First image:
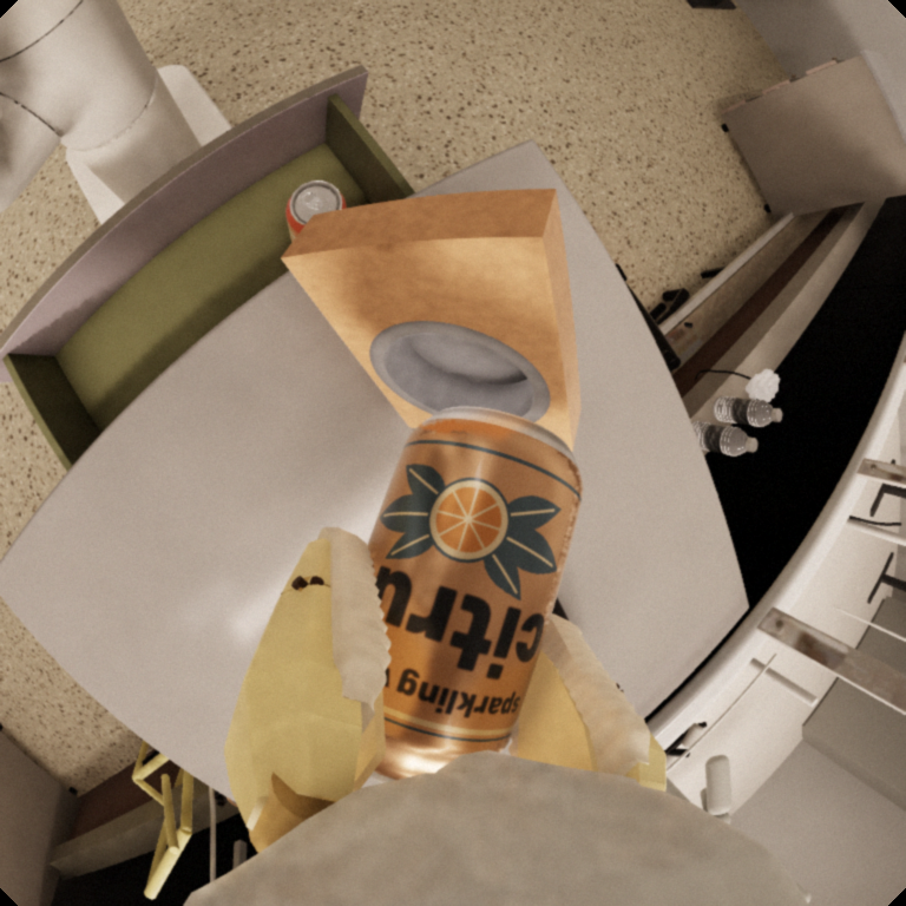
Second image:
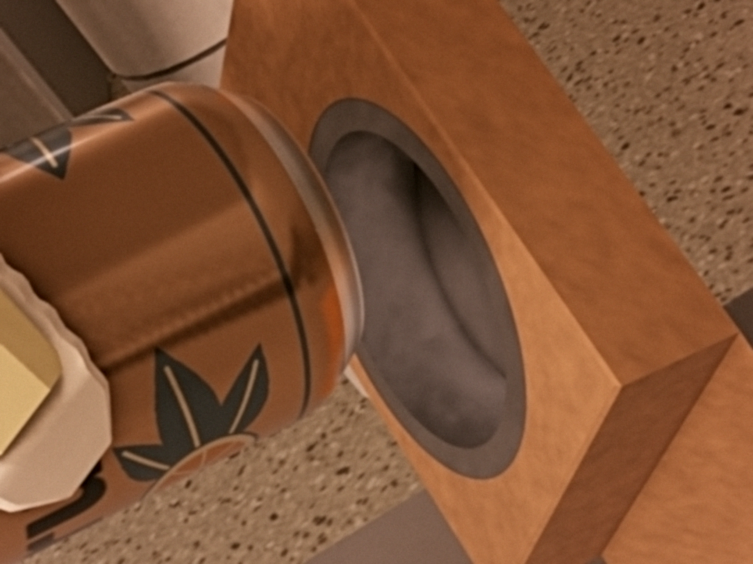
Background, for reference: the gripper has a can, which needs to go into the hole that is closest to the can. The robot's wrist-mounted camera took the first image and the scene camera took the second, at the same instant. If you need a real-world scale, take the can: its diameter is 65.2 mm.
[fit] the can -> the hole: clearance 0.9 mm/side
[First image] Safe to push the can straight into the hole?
No. Tilt the can's back end 3 degrees toward the camera, pivoting on its leading end. Shift the can 23.6 mm left and 18.6 mm away from the camera. Then push it straight in.
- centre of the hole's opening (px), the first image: (457, 383)
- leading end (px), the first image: (502, 441)
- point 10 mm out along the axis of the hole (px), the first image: (450, 403)
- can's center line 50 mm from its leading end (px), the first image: (460, 576)
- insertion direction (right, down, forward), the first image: [0.29, -0.89, 0.35]
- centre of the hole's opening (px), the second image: (409, 291)
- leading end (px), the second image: (286, 226)
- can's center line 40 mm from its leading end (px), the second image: (90, 316)
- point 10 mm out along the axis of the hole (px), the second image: (366, 309)
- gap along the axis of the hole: 27.7 mm
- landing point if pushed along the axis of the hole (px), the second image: (414, 176)
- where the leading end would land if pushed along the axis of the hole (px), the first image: (519, 378)
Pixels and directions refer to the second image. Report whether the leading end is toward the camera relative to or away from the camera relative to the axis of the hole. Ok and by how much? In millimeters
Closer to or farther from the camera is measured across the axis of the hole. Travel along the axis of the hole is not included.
toward, 22.3 mm
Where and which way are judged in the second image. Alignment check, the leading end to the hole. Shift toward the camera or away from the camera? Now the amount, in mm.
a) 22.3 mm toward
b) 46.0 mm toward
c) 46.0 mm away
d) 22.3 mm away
d
